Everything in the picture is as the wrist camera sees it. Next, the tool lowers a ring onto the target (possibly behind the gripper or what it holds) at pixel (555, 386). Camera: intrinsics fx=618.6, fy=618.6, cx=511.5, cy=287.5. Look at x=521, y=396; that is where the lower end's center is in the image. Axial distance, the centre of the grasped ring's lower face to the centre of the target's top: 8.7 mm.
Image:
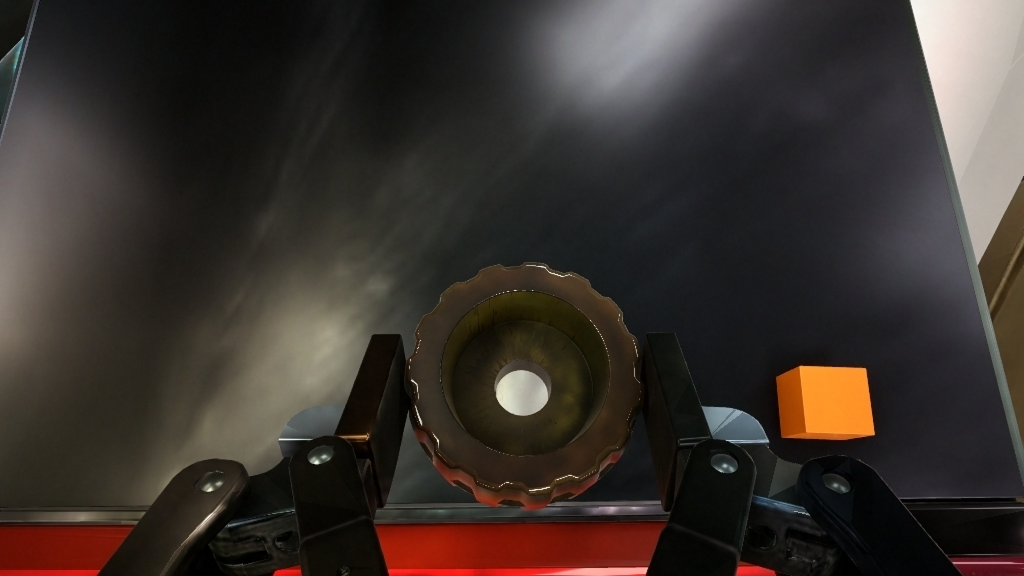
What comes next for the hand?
Tilt the ring's tail end 5 degrees toward the bottom of the picture, pivoting on its lower end. Shift the ring 10.5 mm right and 4.2 mm toward the top of the picture. Then guide it straight on.

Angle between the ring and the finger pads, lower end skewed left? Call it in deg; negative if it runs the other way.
3

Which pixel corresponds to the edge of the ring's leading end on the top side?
x=520, y=296

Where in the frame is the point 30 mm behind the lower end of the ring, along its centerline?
x=525, y=370

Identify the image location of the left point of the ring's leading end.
x=413, y=396

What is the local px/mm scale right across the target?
3.3

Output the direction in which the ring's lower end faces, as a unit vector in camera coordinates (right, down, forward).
[-0.02, 0.38, 0.93]

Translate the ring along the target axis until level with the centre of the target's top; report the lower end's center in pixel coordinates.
x=521, y=400
